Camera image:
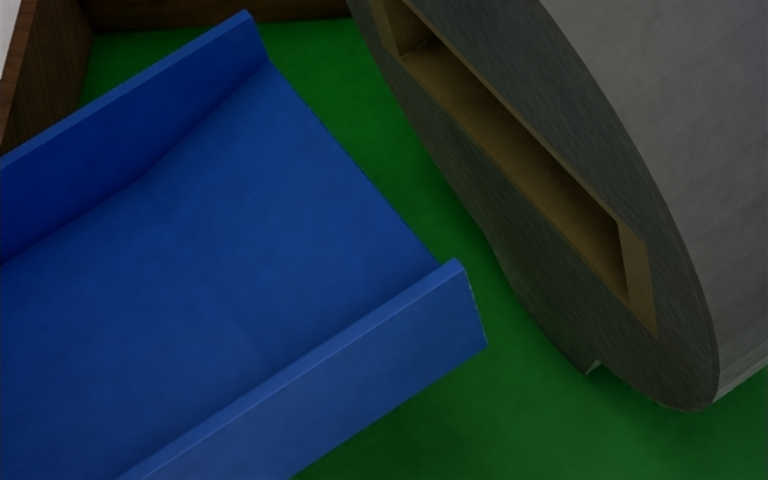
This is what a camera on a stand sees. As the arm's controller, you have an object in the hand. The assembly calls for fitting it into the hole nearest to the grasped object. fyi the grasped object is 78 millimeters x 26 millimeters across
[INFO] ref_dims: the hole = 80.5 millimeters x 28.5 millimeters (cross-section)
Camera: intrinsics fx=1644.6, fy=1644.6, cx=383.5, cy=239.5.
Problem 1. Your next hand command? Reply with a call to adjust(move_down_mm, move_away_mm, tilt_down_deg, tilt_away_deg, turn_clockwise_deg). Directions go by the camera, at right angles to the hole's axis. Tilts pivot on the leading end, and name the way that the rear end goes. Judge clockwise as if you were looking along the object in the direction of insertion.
adjust(8.1, 9.2, 1, 0, 1)
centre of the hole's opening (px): (497, 131)
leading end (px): (362, 170)
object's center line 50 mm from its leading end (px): (133, 315)
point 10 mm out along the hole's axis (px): (455, 159)
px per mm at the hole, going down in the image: 5.1
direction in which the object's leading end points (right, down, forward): [0.83, -0.54, 0.16]
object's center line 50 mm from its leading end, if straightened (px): (136, 319)
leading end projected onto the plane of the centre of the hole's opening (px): (484, 90)
